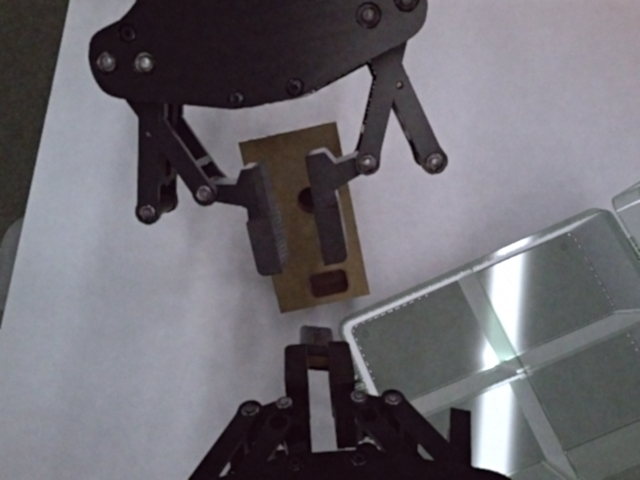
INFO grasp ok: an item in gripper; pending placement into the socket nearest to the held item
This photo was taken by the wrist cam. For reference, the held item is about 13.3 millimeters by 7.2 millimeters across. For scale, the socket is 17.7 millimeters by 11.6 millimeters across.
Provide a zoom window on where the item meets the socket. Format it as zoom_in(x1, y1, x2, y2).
zoom_in(220, 220, 370, 370)
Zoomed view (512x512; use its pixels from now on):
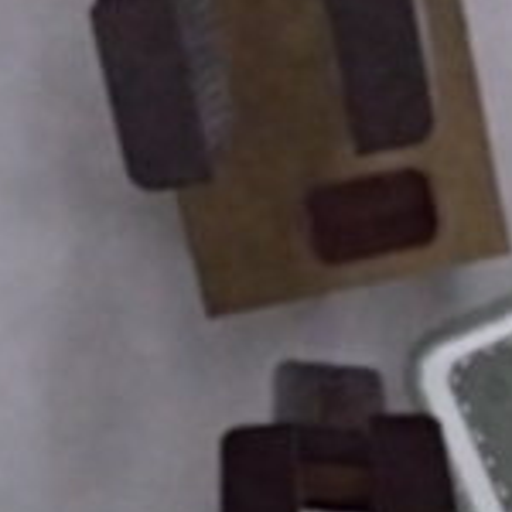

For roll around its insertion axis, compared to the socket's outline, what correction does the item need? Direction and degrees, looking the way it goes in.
Counterclockwise 19°

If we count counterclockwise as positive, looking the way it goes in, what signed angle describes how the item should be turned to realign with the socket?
19°

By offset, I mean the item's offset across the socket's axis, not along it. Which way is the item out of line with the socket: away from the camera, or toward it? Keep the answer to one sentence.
It is out of line away from the camera.

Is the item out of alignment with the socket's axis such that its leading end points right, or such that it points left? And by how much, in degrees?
0°

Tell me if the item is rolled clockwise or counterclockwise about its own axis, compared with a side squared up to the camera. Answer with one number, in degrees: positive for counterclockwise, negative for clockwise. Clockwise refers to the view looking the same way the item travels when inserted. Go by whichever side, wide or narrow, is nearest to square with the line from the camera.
-12
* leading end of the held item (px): [325, 390]
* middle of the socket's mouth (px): [371, 216]
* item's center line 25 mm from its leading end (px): [336, 501]
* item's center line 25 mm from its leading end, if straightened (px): [335, 498]
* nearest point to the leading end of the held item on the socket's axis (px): [390, 312]
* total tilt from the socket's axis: 1°
